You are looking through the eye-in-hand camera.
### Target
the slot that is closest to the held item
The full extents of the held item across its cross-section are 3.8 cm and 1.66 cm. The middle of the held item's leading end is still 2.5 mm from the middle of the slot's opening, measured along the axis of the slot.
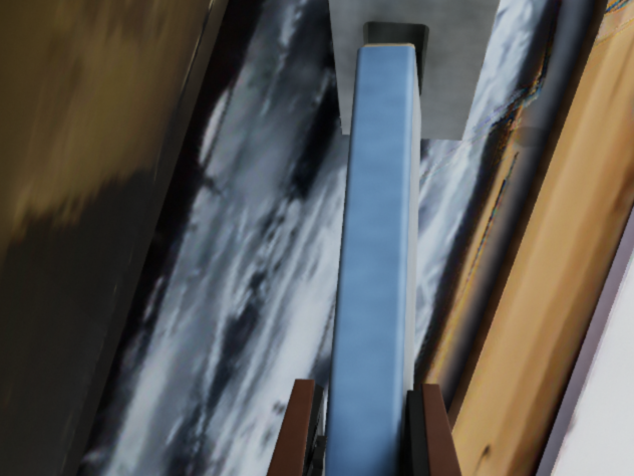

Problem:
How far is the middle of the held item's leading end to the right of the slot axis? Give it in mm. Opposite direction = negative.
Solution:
-0.6
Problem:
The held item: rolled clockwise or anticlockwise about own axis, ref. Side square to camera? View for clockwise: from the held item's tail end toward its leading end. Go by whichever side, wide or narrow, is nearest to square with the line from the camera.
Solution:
anticlockwise
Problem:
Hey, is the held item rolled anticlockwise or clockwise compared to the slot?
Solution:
anticlockwise
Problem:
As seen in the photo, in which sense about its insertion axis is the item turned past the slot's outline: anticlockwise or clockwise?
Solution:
anticlockwise
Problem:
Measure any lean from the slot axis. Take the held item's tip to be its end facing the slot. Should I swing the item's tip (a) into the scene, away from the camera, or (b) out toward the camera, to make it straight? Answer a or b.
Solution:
b
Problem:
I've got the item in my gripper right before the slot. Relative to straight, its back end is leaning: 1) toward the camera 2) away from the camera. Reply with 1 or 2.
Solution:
1
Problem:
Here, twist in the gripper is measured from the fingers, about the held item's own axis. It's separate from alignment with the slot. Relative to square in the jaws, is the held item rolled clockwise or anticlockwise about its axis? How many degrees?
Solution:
anticlockwise, 9°
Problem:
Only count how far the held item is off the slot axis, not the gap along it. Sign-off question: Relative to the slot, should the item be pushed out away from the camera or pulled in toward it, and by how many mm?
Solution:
In toward the camera, 2.1 mm
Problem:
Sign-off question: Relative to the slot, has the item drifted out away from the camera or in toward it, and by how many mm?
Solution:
Out away from the camera, 2.1 mm
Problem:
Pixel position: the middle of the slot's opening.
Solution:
[394, 62]
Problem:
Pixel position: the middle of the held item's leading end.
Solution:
[392, 73]
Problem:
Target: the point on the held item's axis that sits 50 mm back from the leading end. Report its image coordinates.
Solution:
[384, 220]
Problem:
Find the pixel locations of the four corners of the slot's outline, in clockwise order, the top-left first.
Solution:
[362, 20], [430, 24], [420, 97], [365, 94]
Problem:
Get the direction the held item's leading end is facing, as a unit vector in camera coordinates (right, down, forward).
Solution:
[0.05, -0.89, 0.45]
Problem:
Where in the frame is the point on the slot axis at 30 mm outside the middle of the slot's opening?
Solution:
[389, 150]
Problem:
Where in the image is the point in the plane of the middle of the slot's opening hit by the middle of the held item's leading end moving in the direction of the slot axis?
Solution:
[392, 66]
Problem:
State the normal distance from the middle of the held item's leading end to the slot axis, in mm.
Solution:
2.1 mm
